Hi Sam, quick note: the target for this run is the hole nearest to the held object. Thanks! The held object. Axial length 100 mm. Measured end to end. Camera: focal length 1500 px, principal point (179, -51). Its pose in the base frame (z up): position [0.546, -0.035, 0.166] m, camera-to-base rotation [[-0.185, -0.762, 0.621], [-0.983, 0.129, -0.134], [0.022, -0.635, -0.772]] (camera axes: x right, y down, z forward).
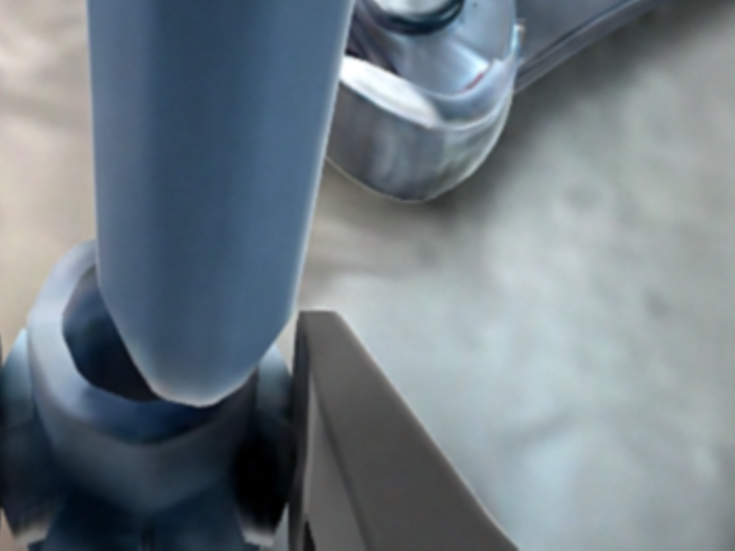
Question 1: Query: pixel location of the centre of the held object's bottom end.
(194, 347)
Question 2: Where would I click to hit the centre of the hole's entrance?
(144, 323)
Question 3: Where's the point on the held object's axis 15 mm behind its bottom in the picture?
(204, 208)
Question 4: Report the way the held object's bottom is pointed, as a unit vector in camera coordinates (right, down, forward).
[-0.02, 0.64, 0.77]
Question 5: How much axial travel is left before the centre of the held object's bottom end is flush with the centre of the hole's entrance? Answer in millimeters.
11.7 mm
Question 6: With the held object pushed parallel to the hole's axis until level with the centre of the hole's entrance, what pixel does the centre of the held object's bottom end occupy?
(188, 429)
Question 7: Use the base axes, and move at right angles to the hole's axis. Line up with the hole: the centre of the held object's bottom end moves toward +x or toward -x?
+x
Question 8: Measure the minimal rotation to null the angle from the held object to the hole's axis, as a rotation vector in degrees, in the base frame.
[0, -1, 0]
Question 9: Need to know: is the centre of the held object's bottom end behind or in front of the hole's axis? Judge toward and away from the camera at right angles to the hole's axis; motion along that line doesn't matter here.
In front
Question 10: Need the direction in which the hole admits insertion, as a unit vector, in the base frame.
[0.00, 0.00, -1.00]
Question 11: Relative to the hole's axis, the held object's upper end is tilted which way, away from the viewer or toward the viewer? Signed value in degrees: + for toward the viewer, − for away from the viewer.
-0.6
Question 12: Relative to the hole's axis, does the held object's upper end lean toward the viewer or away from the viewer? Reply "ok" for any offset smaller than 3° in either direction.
ok
